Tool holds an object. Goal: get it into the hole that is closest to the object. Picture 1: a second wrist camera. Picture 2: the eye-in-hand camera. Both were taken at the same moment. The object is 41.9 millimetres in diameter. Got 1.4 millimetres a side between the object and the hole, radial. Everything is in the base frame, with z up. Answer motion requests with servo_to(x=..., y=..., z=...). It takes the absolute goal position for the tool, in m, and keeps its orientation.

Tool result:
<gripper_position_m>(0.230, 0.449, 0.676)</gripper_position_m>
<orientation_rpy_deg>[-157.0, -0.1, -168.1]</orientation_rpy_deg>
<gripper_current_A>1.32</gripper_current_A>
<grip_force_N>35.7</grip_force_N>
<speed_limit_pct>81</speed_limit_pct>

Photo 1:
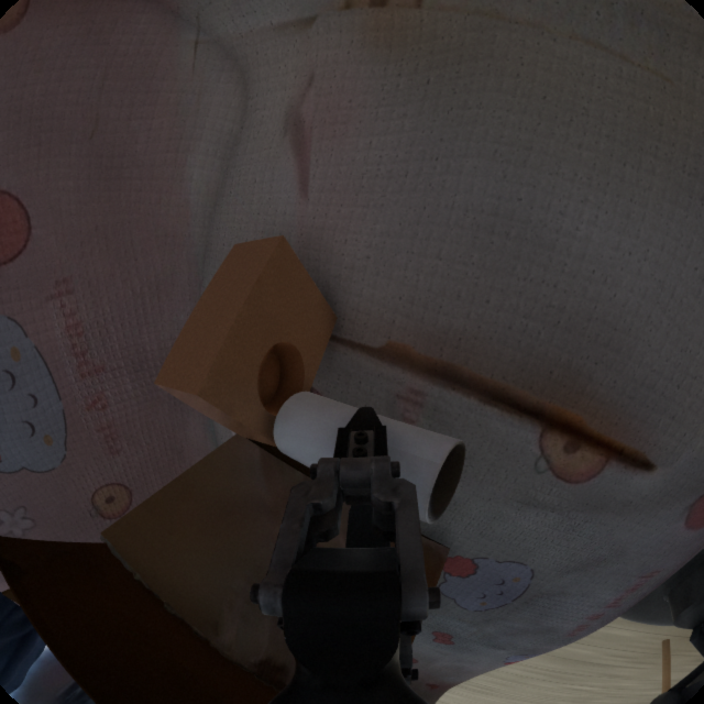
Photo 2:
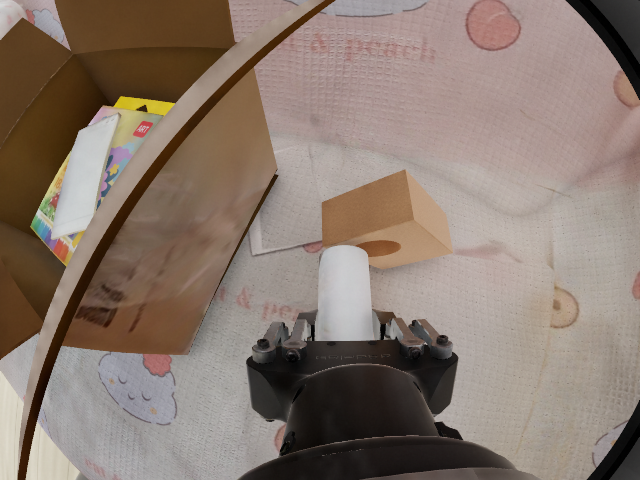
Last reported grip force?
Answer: 35.7 N
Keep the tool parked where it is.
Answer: servo_to(x=0.230, y=0.449, z=0.676)
